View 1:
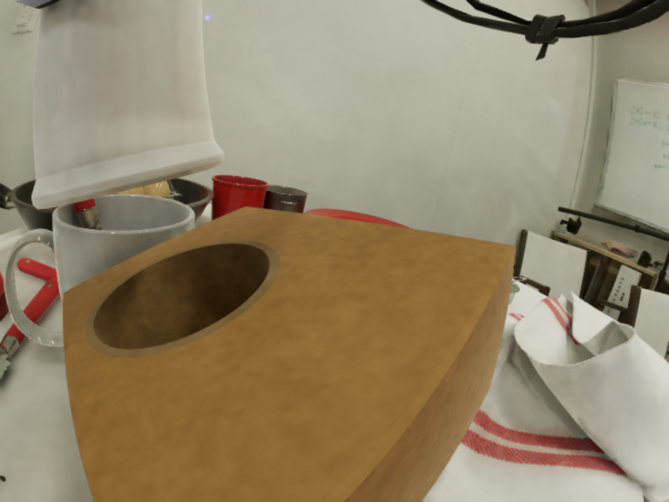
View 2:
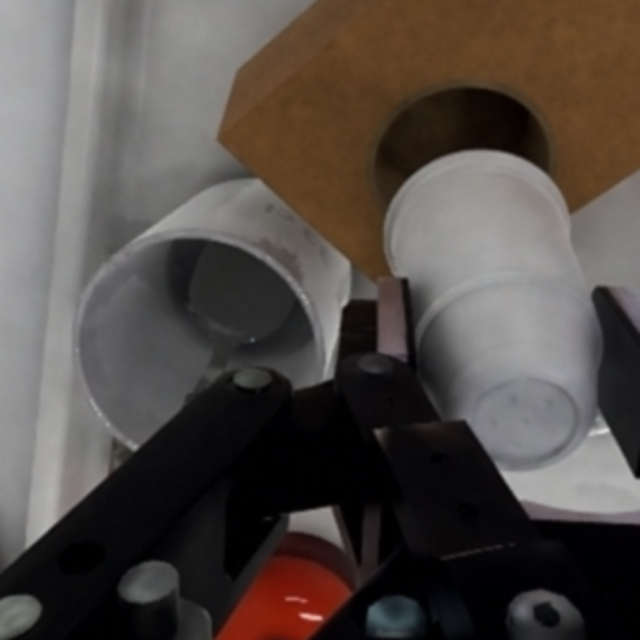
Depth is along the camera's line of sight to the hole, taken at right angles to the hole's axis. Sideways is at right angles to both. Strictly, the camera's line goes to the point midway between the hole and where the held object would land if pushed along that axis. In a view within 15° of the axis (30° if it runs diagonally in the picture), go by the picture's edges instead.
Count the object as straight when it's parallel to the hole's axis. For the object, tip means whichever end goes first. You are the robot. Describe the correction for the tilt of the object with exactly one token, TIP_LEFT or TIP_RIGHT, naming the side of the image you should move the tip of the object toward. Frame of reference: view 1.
TIP_RIGHT
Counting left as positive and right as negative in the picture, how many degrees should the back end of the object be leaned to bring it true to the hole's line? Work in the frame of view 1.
7°
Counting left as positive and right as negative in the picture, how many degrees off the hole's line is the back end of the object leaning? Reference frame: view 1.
-7°
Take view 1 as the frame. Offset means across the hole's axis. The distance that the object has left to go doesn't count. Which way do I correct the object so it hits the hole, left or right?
right
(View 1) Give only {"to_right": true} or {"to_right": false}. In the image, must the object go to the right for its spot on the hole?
{"to_right": true}
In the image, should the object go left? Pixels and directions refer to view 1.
No
